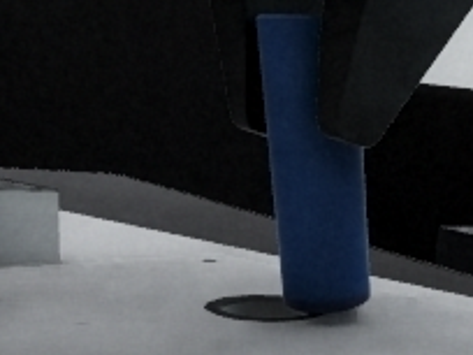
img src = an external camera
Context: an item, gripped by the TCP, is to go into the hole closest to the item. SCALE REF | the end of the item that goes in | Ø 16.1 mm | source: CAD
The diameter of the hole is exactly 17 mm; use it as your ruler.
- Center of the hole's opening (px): (268, 306)
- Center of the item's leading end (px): (327, 299)
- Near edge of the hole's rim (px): (265, 317)
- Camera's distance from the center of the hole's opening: 14.5 cm
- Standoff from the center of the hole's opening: 2 mm
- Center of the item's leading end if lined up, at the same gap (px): (268, 295)
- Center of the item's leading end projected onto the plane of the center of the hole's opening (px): (327, 310)

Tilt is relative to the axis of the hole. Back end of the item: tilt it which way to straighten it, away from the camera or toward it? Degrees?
Away from the camera, 7°

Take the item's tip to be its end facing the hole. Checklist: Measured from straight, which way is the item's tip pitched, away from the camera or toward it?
The tip is pitched 7° away from the camera.
